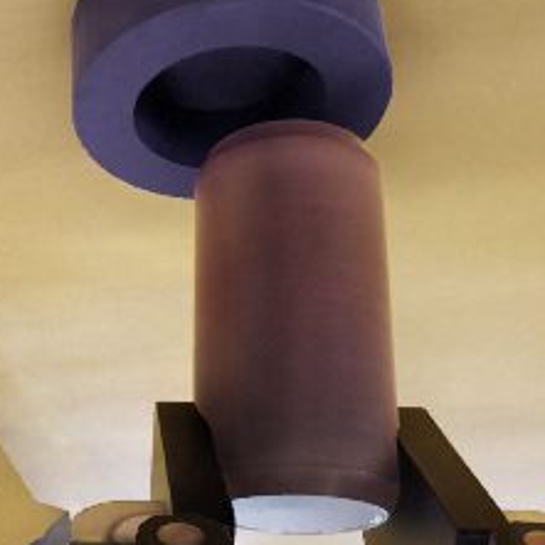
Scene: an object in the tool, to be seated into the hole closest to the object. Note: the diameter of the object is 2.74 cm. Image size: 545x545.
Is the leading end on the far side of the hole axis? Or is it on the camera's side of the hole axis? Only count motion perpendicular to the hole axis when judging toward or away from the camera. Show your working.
Leading end at (286, 161), hole at (229, 112)
Gap along the axis ≈ 4.2 mm
Pushed straight in, it lands at (283, 139)
Its miss has a component of 34.7 px away from the camera
Scale that way ≈ 4.07 px/mm
Offset = 34.7 / 4.07 = 8.5 mm
=> Far side
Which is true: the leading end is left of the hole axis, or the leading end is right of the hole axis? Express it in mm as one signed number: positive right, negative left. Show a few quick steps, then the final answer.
Leading end at (286, 161), hole at (229, 112)
Gap along the axis ≈ 4.2 mm
Pushed straight in, it lands at (283, 139)
Its miss has a component of 50.2 px right
Scale that way ≈ 6.83 px/mm
Offset = 50.2 / 6.83 = 7.3 mm
=> +7.3
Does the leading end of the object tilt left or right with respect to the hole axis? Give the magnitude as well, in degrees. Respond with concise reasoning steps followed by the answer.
Leading end at (286, 161)
50 mm back along its center line: (295, 486)
If it were straight, that would be at (327, 474)
The difference has a component of 32.6 px left
At about 7.77 px/mm, that's 32.6 / 7.77 = 4.2 mm
Its back end leans asin(4.2 / 50) = 5° that way, so its leading end points right
=> 5° right
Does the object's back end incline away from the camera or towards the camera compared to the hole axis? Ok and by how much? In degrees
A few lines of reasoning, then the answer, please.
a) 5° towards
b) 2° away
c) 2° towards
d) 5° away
If it were straight, the object would be seen about 55° from end-on
It's seen about 60° from end-on
Its back end leans 60 - 55 = 5° away from the camera, so its leading end points towards the camera
=> d
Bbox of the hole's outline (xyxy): [132, 46, 329, 169]
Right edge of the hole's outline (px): (329, 97)
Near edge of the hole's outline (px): (220, 47)
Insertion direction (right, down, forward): [0.00, -0.88, 0.48]
